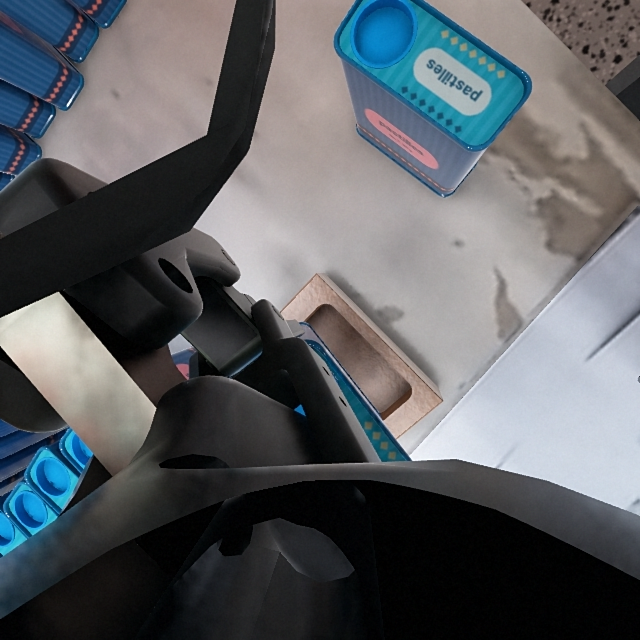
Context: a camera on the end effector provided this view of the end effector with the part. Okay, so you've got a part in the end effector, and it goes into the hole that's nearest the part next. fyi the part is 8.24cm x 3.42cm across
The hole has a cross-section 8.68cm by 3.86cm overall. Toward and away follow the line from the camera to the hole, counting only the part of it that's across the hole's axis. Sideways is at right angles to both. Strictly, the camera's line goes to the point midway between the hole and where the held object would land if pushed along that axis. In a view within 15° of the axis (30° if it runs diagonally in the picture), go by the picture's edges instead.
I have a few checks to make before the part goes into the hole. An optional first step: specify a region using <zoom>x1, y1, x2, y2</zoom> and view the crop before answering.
<zoom>150, 210, 460, 520</zoom>
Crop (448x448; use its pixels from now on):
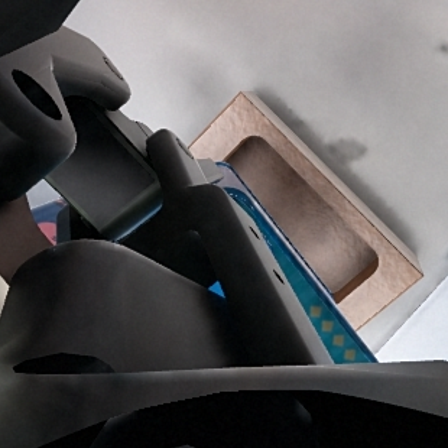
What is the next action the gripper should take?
Tilt the part's tail end 12 deg left and 12 deg farther from the camera, pivoting on its leading end. Turn it 7 deg counterclockwise, as seen from its tail end. Move the part 8 mm right and 13 mm closer to the camera. Then guide it straight in.
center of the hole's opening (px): (290, 222)
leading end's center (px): (250, 254)
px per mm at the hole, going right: 2.1
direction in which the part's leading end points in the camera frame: [-0.07, -0.06, 1.00]
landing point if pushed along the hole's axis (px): (261, 236)
